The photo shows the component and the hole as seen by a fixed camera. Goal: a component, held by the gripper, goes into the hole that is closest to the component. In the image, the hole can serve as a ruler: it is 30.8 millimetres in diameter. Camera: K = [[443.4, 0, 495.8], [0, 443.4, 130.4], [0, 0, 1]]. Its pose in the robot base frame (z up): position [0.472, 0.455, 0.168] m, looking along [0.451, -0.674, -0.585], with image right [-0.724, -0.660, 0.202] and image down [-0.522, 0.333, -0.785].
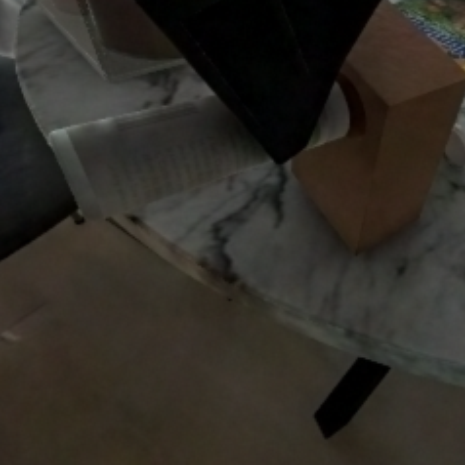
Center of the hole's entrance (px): (344, 106)
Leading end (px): (330, 104)
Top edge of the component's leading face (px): (319, 71)
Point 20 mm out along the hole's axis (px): (299, 121)
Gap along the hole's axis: 0.6 cm
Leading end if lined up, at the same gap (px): (331, 110)

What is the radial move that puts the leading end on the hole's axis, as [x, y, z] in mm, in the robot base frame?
[-0.5, 0.0, -2.8]

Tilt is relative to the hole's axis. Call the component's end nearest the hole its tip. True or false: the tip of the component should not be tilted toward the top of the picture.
False

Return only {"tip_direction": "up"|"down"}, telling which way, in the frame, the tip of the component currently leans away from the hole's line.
{"tip_direction": "down"}

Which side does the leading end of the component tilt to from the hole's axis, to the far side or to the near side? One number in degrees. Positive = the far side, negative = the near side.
0.0

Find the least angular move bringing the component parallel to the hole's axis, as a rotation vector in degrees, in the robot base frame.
[-1, 0, 1]

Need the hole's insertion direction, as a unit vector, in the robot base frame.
[0.00, -1.00, 0.00]

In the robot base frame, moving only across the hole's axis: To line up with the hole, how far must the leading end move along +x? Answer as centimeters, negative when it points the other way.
-0.1
